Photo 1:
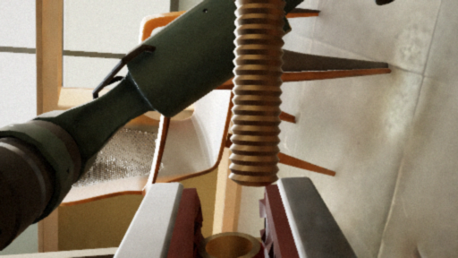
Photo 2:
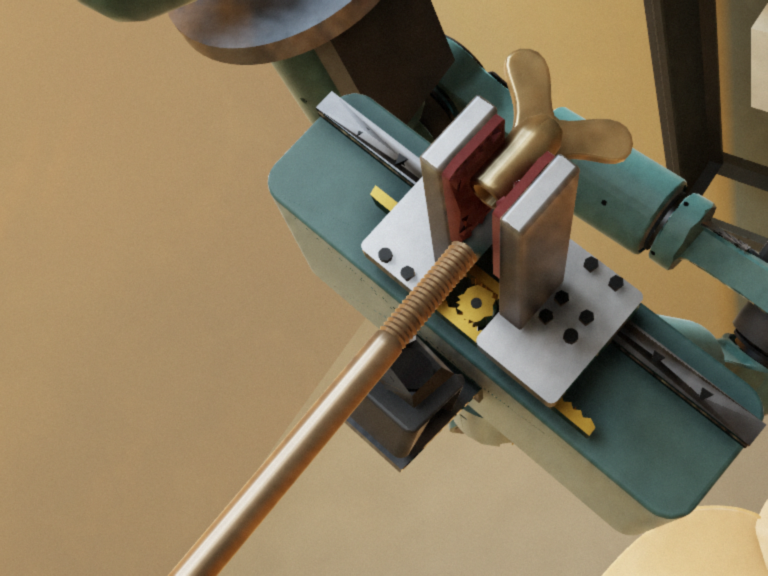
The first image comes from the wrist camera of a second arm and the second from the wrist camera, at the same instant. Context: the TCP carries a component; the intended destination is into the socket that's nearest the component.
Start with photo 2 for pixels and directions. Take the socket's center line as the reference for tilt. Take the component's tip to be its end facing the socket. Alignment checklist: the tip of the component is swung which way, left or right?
left
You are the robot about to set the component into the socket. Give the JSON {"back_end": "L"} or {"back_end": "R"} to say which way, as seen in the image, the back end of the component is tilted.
{"back_end": "R"}
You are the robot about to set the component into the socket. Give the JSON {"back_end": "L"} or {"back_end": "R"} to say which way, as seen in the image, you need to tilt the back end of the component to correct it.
{"back_end": "L"}
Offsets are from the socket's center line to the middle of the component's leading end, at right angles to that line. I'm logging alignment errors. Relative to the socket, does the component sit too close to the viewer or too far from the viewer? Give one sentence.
It sits too far from the viewer.
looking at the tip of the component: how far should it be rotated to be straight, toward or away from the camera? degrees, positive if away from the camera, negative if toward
-12°
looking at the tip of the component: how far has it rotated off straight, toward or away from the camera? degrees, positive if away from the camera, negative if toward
+12°
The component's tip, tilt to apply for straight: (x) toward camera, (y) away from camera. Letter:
x
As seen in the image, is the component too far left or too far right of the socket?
Too far right
